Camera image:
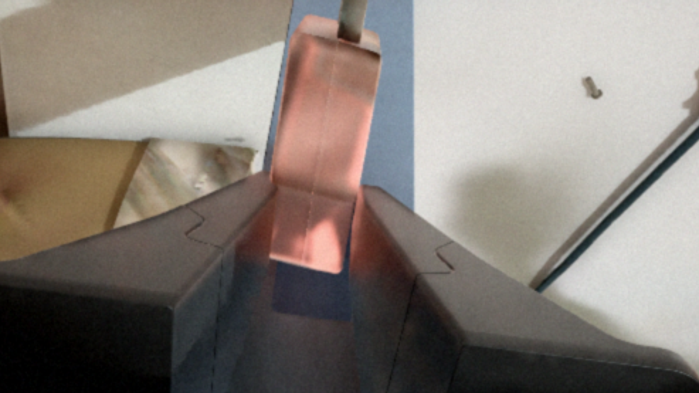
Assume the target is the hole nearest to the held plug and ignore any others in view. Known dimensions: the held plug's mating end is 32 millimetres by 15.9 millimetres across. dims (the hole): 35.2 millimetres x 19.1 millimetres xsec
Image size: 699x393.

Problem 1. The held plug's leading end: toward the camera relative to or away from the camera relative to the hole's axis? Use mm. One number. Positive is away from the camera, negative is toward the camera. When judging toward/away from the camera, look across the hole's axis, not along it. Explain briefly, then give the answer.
Leading end at (305, 249), hole at (325, 248)
Gap along the axis ≈ 4.8 mm
Pushed straight in, it lands at (302, 263)
Its miss has a component of 19.7 px toward the camera
Scale that way ≈ 3.76 px/mm
Offset = 19.7 / 3.76 = 5.2 mm
Answer: -5.2
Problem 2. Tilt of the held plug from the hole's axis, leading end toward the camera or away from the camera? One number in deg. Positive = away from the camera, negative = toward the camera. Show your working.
If it were straight, the held plug would be seen about 40° from end-on
It's seen about 67° from end-on
Its tail end leans 67 - 40 = 27° away from the camera, so its leading end points toward the camera
Answer: -27
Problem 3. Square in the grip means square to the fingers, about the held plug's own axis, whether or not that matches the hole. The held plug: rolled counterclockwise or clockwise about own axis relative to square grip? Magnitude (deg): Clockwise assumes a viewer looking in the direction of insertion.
clockwise, 2°
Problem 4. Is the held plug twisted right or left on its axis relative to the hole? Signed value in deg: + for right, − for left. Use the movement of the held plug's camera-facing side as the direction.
-3
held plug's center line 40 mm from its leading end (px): (340, 51)
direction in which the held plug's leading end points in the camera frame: [-0.18, 0.93, 0.32]
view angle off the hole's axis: 40°
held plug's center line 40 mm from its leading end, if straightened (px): (337, 96)
